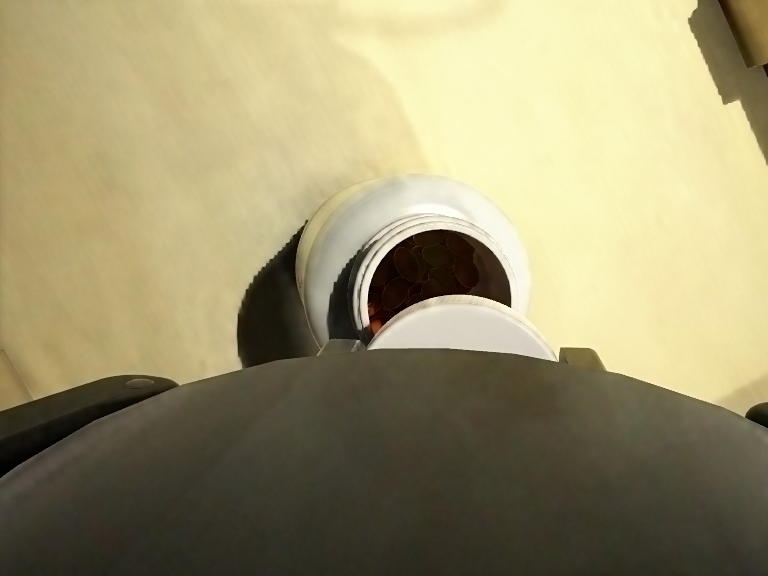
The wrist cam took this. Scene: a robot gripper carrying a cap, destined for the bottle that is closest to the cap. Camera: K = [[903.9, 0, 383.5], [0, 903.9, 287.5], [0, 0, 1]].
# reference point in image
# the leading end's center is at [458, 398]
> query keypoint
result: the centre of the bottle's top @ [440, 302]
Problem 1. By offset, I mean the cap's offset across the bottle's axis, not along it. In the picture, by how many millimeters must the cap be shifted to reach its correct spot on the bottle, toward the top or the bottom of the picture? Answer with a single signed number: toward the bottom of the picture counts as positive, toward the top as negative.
-16 mm
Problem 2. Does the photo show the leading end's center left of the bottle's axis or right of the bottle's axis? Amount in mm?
Left, 1 mm
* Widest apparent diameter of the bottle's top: 162 px
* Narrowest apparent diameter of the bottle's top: 157 px
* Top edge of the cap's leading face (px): [459, 294]
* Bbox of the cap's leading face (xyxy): [354, 294, 565, 499]
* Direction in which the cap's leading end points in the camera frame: [0.10, -0.12, 0.99]
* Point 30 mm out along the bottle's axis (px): [470, 322]
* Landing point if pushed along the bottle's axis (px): [437, 375]
